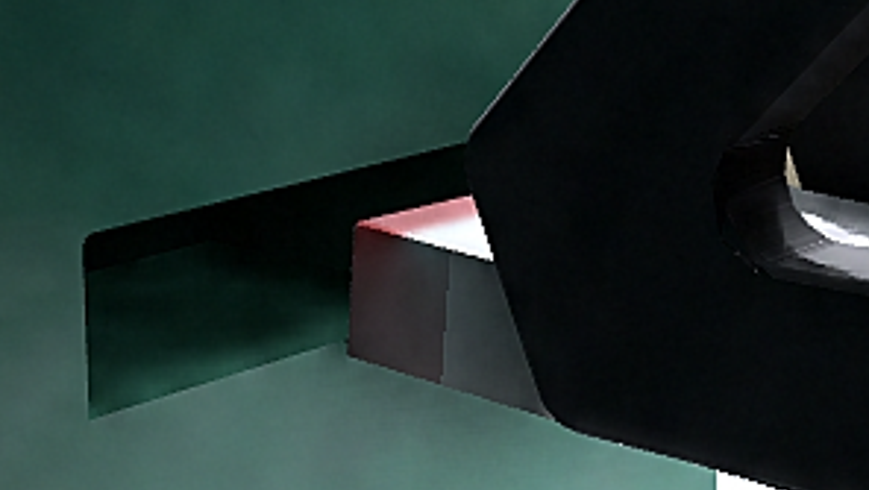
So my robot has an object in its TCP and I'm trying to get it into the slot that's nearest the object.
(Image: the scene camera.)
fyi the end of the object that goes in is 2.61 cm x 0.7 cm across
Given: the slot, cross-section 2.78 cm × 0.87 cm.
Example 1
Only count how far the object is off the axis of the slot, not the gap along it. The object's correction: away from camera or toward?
Toward the camera.

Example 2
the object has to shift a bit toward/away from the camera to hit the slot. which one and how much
toward, 15.6 mm

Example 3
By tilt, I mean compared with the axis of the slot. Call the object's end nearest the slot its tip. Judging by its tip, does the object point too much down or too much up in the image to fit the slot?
up

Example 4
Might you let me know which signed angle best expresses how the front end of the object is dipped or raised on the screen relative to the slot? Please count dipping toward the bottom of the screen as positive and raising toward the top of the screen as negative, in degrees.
-3°
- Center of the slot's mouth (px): (295, 270)
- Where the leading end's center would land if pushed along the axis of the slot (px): (496, 245)

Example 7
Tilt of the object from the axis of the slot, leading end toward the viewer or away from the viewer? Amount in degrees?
Toward, 1°

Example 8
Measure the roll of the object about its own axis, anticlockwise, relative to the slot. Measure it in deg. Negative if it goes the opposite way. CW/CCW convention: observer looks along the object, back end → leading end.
-1
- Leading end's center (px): (503, 246)
